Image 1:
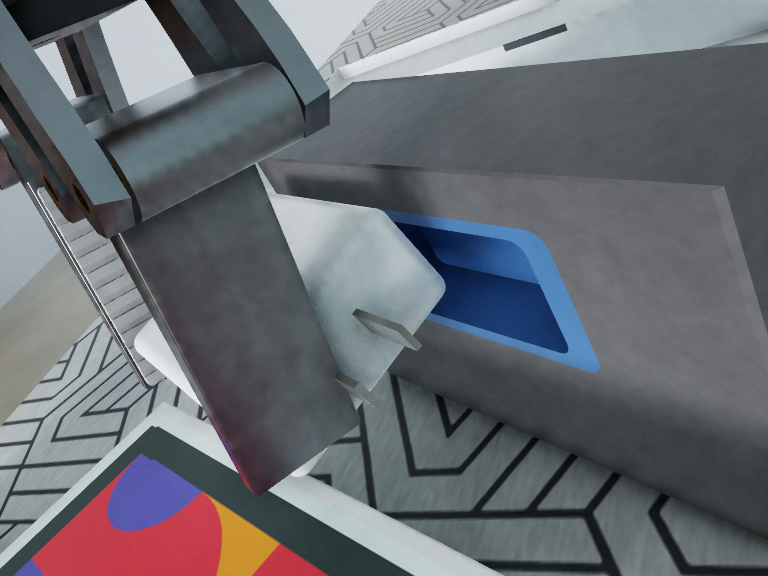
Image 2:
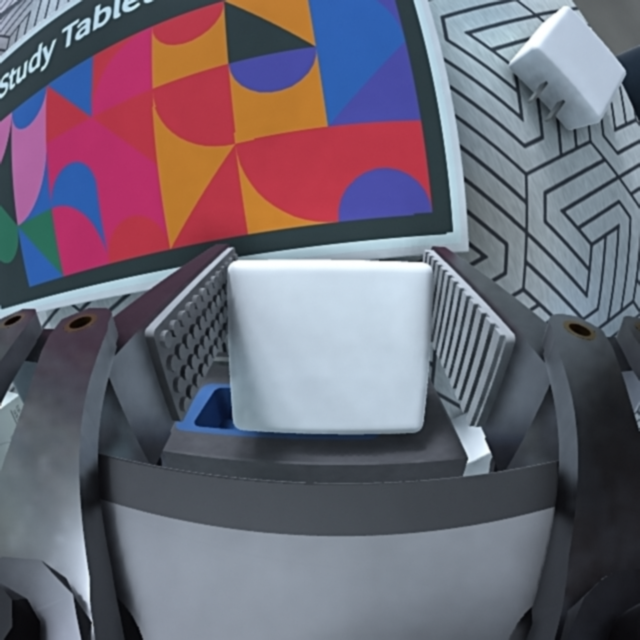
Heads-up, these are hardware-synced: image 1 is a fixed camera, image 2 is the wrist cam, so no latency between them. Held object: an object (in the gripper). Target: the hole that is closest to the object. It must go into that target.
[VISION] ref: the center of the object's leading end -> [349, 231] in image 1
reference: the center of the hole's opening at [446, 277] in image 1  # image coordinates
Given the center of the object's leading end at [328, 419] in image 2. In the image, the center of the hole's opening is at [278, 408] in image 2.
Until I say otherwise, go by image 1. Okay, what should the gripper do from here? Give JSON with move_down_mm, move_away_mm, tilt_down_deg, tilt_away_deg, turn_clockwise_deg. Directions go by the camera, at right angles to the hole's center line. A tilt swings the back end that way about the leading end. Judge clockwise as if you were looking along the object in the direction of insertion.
{"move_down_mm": 22.5, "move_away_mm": -9.9, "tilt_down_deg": -10, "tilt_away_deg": -7, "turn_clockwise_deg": 2}
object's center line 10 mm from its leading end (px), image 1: [322, 264]
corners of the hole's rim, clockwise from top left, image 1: [343, 213], [520, 242], [573, 356], [396, 302]
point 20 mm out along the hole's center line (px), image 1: [384, 336]
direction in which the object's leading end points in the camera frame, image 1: [0.60, -0.77, 0.24]
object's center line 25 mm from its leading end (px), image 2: [329, 345]
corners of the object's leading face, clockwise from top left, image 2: [251, 403], [405, 405], [422, 435], [233, 432]
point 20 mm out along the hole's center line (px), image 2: [273, 362]
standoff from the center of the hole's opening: 6.1 mm
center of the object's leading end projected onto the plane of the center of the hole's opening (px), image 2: [328, 434]
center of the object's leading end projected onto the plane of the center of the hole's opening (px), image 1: [367, 216]
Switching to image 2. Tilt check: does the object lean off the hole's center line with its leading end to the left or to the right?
left
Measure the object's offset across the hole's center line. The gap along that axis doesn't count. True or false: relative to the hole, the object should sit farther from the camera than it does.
True
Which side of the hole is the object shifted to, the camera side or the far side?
The camera side, 17.6 mm.
